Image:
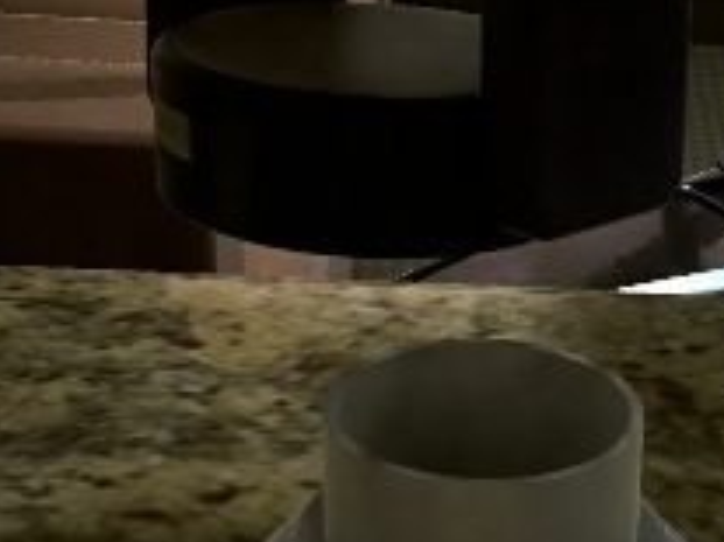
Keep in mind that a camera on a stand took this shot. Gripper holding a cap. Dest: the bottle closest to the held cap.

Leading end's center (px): (374, 194)
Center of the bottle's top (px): (484, 407)
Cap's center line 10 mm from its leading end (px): (374, 92)
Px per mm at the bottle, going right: 10.2
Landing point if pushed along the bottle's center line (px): (377, 373)
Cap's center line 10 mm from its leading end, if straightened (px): (373, 95)
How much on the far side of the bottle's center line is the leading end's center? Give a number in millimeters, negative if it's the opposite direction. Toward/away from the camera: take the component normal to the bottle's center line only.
+7.1
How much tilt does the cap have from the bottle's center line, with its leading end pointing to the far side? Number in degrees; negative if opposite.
-5
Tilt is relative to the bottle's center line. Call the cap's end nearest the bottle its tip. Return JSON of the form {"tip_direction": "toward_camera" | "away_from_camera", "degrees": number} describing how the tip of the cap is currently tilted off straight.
{"tip_direction": "toward_camera", "degrees": 5}
